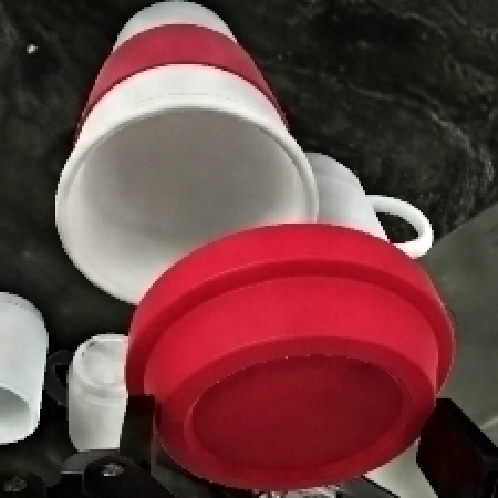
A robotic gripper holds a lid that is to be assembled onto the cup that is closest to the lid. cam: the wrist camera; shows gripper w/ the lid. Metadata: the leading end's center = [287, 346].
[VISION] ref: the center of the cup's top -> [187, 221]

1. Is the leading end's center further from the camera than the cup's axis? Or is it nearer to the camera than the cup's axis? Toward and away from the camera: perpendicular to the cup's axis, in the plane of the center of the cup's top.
Further
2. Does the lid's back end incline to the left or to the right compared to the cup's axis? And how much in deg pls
Left, 2°
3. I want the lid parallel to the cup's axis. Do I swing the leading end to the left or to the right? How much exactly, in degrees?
Left, 2°
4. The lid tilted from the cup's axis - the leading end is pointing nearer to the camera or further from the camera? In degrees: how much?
Nearer, 1°
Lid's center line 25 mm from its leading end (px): [297, 415]
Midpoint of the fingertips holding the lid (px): [289, 413]
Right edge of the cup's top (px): [319, 203]
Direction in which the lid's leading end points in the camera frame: [0.00, -0.80, 0.60]
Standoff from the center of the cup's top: 0.0475 m
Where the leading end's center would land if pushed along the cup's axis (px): [266, 246]
